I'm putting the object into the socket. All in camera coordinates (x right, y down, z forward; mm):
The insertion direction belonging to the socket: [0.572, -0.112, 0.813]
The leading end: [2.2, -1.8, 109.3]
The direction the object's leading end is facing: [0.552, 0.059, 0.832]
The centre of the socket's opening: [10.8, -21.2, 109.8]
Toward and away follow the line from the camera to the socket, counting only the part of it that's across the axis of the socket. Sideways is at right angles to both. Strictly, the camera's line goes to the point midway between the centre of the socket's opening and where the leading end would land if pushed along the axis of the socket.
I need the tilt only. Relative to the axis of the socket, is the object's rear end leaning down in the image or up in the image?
up
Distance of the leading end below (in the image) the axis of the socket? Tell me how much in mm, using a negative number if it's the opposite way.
19
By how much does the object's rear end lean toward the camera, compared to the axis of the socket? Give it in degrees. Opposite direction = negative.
1
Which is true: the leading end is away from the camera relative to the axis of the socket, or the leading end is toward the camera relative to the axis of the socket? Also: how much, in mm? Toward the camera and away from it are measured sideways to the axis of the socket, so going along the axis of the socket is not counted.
away, 6 mm
